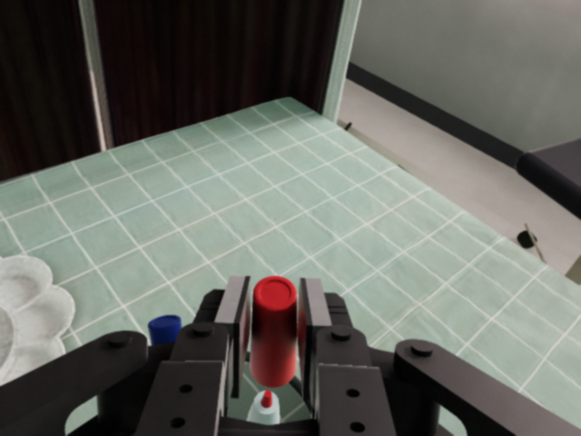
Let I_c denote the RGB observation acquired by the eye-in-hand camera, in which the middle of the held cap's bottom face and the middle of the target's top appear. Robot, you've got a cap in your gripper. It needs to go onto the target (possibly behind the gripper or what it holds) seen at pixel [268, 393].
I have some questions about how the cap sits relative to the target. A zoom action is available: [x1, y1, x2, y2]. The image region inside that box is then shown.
[220, 290, 330, 400]
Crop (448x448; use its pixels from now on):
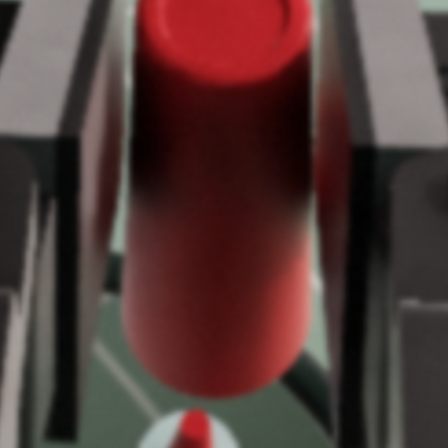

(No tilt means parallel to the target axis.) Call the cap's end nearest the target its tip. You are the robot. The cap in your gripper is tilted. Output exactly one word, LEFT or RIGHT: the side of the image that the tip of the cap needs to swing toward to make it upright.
LEFT

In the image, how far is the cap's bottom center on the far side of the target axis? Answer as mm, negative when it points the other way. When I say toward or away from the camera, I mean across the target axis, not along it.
0.0

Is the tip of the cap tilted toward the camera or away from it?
away
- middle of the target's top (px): (196, 424)
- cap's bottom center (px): (216, 309)
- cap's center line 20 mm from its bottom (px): (219, 188)
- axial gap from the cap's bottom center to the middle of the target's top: 21.1 mm
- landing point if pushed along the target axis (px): (196, 424)
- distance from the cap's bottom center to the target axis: 0.1 mm
